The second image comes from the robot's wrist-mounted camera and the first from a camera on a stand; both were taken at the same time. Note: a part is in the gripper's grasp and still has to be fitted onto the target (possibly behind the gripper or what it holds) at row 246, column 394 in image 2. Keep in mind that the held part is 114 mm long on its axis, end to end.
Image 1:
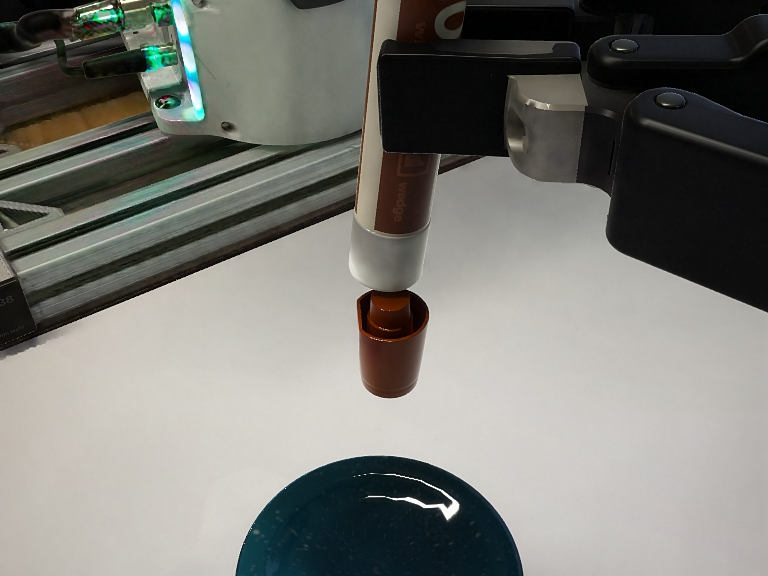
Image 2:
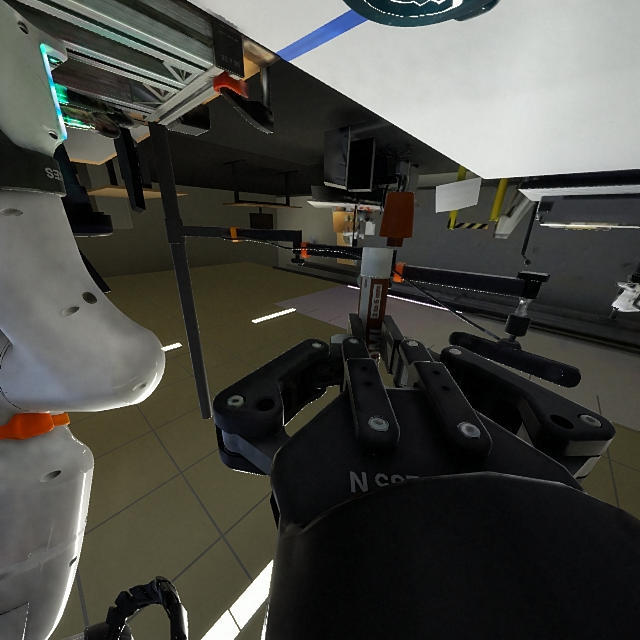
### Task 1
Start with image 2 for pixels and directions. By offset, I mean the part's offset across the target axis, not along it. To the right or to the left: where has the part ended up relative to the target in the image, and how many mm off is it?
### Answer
To the left, 9 mm

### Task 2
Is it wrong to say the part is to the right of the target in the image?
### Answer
Yes

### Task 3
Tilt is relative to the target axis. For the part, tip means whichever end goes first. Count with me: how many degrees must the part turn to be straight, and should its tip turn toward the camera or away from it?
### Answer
6 degrees, toward the camera.

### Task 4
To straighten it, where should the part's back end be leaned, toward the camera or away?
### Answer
It should be leaned away from the camera.

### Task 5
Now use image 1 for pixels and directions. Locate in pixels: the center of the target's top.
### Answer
(390, 297)

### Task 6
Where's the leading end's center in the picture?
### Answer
(385, 267)

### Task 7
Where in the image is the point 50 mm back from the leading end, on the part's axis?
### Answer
(409, 83)

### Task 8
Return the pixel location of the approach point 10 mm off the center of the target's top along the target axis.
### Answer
(390, 265)

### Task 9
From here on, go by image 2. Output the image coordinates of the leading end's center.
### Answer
(378, 247)

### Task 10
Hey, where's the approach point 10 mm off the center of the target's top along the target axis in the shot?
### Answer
(391, 263)

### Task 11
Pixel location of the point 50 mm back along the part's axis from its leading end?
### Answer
(369, 327)

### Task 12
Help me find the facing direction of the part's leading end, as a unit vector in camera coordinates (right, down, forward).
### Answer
[0.05, -0.96, -0.27]

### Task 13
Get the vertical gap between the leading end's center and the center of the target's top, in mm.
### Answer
1 mm

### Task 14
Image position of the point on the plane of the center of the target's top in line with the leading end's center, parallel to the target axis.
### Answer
(378, 245)

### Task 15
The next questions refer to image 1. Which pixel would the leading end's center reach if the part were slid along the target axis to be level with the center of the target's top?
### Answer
(385, 271)
